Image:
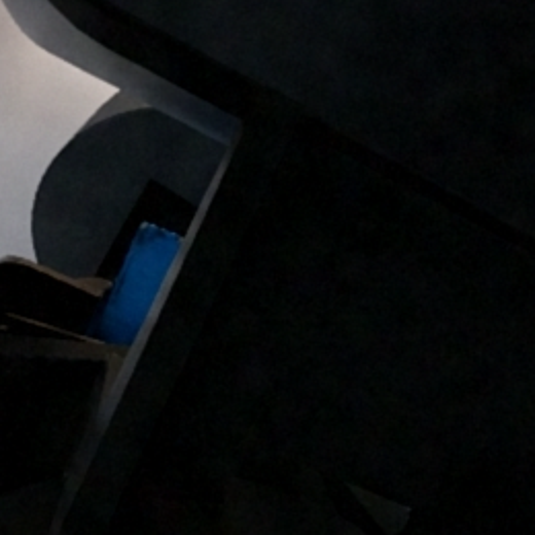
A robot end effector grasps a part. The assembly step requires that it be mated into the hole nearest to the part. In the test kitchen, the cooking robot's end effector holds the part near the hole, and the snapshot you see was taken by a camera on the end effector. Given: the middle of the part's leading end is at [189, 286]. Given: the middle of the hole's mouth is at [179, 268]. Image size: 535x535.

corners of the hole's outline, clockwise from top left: [150, 177], [278, 256], [203, 340], [92, 278]
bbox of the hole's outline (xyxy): [92, 177, 278, 340]
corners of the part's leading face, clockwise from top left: [142, 217], [284, 281], [224, 338], [111, 289]
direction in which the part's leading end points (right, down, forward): [0.28, -0.83, 0.48]
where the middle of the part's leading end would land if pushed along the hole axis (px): [194, 270]
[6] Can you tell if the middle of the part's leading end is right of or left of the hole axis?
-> right
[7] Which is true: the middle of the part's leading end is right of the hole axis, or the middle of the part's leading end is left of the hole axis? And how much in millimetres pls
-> right, 5 mm
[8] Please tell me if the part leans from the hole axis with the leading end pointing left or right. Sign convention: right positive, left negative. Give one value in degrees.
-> 1
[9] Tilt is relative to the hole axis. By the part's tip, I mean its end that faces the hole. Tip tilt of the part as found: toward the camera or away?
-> As found, the tip is tilted 19° toward the camera.
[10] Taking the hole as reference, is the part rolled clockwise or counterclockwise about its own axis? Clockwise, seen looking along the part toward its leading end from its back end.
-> counterclockwise
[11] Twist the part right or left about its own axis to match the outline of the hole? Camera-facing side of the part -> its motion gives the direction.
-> right
